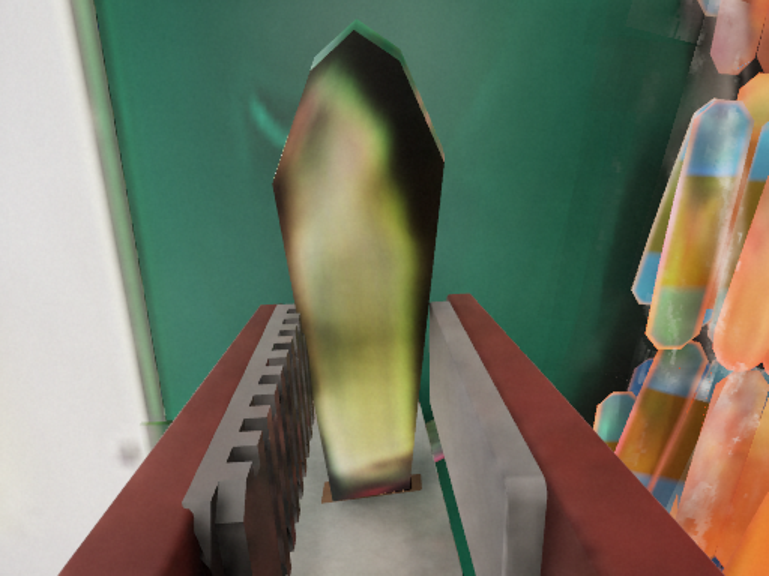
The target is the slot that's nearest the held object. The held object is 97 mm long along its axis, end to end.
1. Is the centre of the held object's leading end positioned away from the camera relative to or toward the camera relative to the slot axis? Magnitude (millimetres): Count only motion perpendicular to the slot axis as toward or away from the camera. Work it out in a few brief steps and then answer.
Leading end at x=371, y=488, slot at x=372, y=488
Gap along the axis ≈ 3.7 mm
Pushed straight in, it lands at x=372, y=500
Its miss has a component of 12.3 px toward the camera
Scale that way ≈ 3.19 px/mm
Offset = 12.3 / 3.19 = 3.9 mm
Answer: Toward, 3.9 mm

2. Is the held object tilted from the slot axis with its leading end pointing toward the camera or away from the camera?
Away

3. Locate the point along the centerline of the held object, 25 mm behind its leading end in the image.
x=368, y=430

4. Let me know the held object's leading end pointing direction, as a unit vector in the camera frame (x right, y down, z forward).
[0.01, 0.74, 0.67]

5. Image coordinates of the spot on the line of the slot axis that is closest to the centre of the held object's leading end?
x=372, y=476
